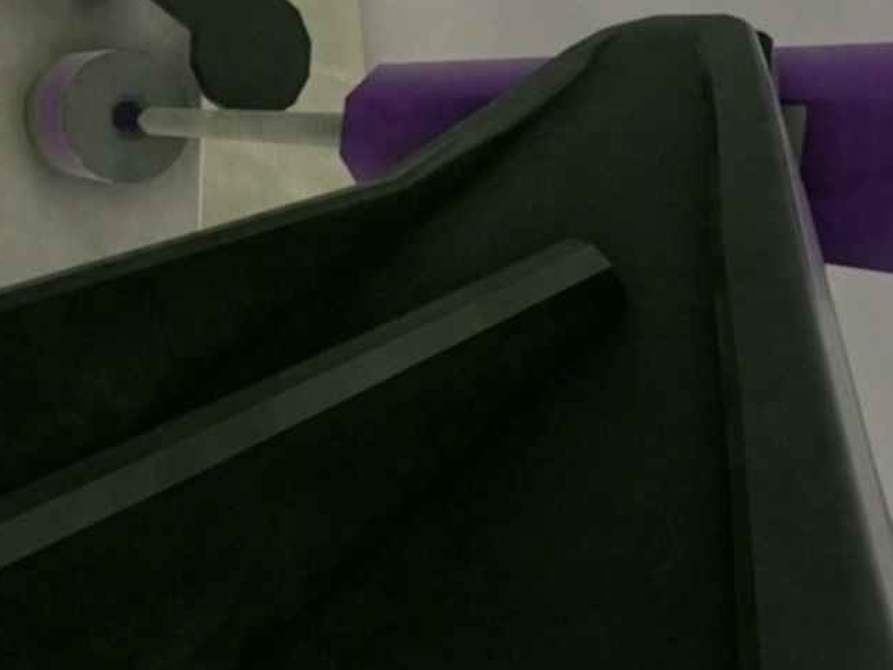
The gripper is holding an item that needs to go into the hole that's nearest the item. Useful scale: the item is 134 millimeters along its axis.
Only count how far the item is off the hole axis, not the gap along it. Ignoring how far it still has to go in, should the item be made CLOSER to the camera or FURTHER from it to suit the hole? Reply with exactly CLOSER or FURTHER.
FURTHER
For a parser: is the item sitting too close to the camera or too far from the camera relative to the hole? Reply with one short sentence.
It is too close to the camera.
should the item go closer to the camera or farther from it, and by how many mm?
farther from the camera, 2.2 mm
